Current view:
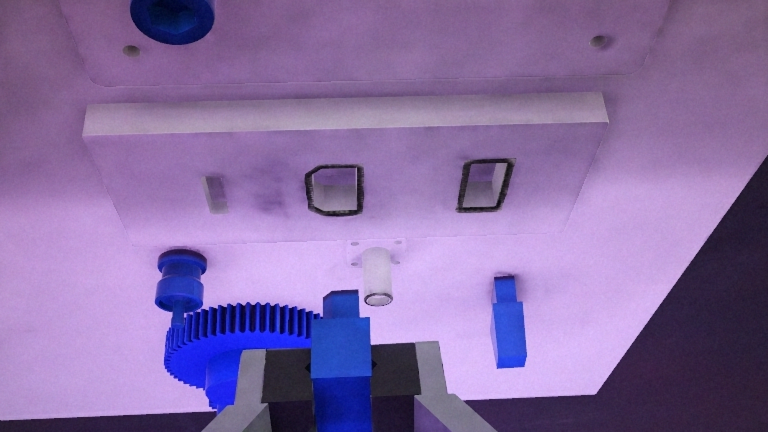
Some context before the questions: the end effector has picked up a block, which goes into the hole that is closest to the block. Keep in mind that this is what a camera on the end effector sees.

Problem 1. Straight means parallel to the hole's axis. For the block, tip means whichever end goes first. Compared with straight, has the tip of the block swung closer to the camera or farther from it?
farther

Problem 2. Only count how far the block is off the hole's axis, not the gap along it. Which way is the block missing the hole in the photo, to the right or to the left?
It's missing it to the right.

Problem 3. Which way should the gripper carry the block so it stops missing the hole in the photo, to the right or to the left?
It should carry it to the left.
